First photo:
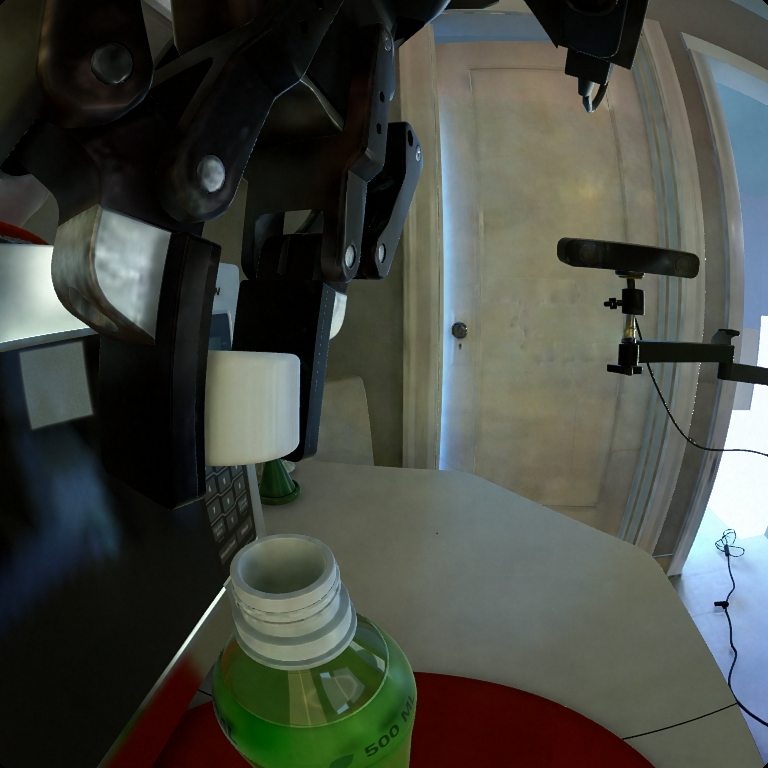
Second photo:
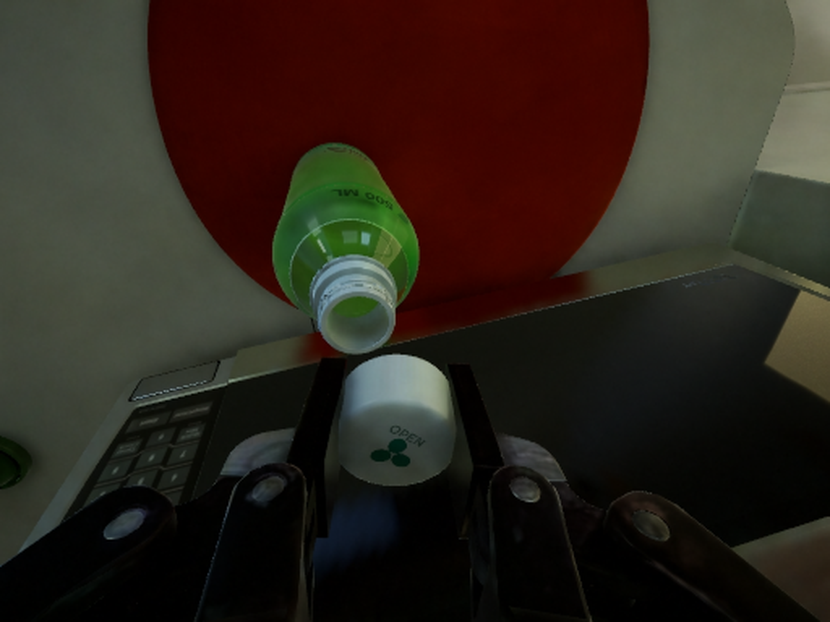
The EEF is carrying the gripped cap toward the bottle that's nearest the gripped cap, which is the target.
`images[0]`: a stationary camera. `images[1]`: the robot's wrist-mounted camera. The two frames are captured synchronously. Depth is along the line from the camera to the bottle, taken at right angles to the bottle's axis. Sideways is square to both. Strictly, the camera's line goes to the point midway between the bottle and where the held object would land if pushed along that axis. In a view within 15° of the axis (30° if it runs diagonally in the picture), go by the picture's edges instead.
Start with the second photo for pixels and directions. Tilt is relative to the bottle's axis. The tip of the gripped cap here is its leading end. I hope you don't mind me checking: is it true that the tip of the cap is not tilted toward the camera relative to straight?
Yes
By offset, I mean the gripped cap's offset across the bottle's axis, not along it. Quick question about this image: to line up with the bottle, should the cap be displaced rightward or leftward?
It should be displaced leftward.
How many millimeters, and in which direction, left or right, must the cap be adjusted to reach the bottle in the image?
7 mm, left
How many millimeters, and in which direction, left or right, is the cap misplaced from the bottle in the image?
7 mm, right
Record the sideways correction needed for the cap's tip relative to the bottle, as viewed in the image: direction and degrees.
Left, 10°
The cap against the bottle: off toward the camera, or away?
away
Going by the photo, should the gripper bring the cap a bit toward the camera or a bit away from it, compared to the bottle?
A bit toward the camera, 5 mm.
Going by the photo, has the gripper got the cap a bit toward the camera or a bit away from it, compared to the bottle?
A bit away from the camera, 5 mm.
